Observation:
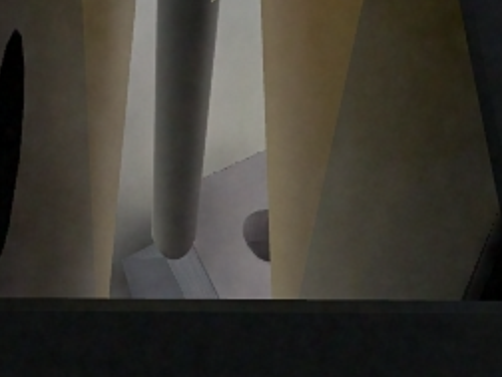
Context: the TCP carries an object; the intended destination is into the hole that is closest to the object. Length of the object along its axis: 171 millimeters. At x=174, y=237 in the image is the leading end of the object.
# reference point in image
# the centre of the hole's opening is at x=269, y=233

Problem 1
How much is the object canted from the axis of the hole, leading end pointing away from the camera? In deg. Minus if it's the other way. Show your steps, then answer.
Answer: Leading end at x=174, y=237
50 mm back along its center line: x=181, y=115
If it were straight, that would be at x=178, y=115
The difference has a component of 0.8 px away from the camera
At about 7.01 px/mm, that's 0.8 / 7.01 = 0.1 mm
Its tail end leans asin(0.1 / 50) = 0° that way
Answer: 0
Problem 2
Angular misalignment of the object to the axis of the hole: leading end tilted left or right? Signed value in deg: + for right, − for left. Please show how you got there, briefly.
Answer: Leading end at x=174, y=237
50 mm back along its center line: x=181, y=115
If it were straight, that would be at x=178, y=115
The difference has a component of 2.8 px right
At about 7.52 px/mm, that's 2.8 / 7.52 = 0.4 mm
Its tail end leans asin(0.4 / 50) = 0° that way
Answer: 0
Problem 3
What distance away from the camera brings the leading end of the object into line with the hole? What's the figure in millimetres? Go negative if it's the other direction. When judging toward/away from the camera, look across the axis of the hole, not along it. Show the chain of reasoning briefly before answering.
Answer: Leading end at x=174, y=237, hole at x=269, y=233
Gap along the axis ≈ 8.2 mm
Pushed straight in, it lands at x=173, y=252
Its miss has a component of 30.7 px towards the camera
Scale that way ≈ 5.77 px/mm
Offset = 30.7 / 5.77 = 5.3 mm
Answer: +5.3
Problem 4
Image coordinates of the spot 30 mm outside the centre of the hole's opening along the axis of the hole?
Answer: x=283, y=169
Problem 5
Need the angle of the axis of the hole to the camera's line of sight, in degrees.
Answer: 19
